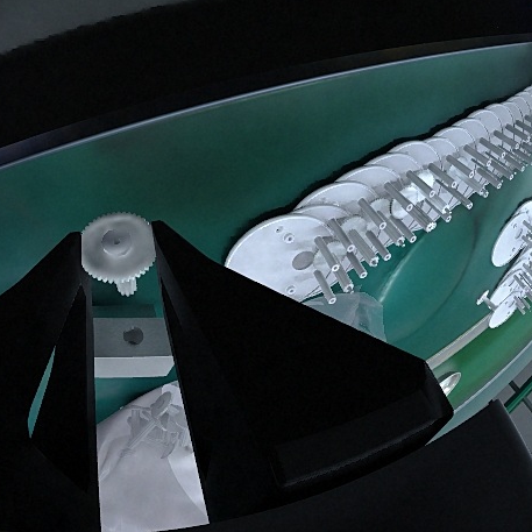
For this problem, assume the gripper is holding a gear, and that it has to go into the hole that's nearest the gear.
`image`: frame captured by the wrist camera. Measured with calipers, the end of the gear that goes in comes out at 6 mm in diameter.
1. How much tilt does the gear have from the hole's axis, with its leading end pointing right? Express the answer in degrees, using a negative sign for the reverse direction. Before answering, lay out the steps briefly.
Leading end at (127, 287)
20 mm back along its center line: (119, 255)
If it were straight, that would be at (132, 252)
The difference has a component of 11.8 px left
At about 3.72 px/mm, that's 11.8 / 3.72 = 3.2 mm
Its rear end leans asin(3.2 / 20) = 9° that way, so its leading end points right
Answer: 9

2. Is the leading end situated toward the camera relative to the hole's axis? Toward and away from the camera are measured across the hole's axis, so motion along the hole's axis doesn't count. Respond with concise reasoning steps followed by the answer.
Leading end at (127, 287), hole at (133, 335)
Gap along the axis ≈ 34.1 mm
Pushed straight in, it lands at (121, 328)
Its miss has a component of 4.8 px away from the camera
Scale that way ≈ 2.31 px/mm
Offset = 4.8 / 2.31 = 2.1 mm
Answer: No

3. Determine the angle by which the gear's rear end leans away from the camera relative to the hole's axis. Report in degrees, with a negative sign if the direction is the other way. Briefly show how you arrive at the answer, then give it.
Leading end at (127, 287)
20 mm back along its center line: (119, 255)
If it were straight, that would be at (132, 252)
The difference has a component of 5.4 px toward the camera
At about 3.07 px/mm, that's 5.4 / 3.07 = 1.8 mm
Its rear end leans asin(1.8 / 20) = 5° that way, so its leading end points away from the camera
Answer: -5

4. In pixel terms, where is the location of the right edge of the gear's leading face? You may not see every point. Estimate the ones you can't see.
(136, 288)

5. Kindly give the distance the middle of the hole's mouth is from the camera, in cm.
14.6 cm

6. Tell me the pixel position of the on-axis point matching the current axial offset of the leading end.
(142, 296)
